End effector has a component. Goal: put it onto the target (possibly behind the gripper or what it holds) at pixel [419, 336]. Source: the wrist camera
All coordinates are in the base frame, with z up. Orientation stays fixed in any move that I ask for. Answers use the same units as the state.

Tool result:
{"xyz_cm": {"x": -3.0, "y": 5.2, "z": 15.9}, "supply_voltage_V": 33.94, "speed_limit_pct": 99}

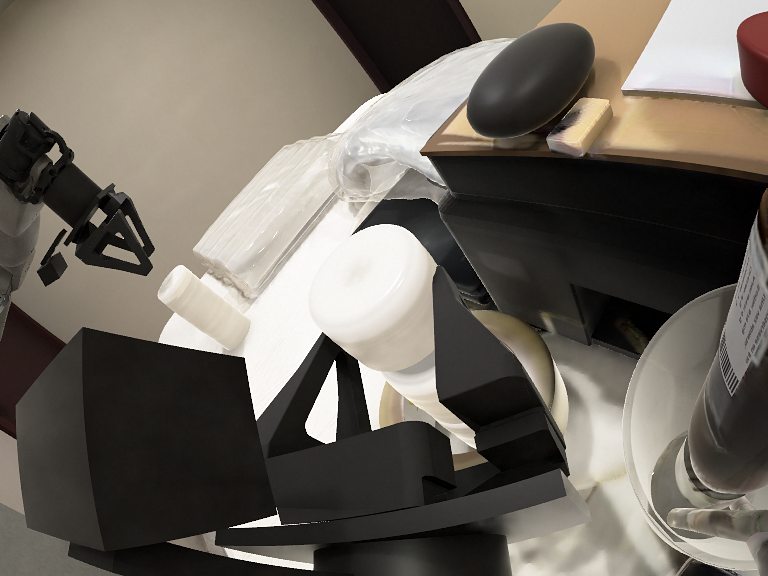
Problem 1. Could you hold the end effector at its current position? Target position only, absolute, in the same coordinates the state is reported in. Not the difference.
{"x": -3.0, "y": 5.2, "z": 15.9}
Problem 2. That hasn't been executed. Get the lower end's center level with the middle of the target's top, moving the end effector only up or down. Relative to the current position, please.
{"x": 0.0, "y": 0.0, "z": -1.8}
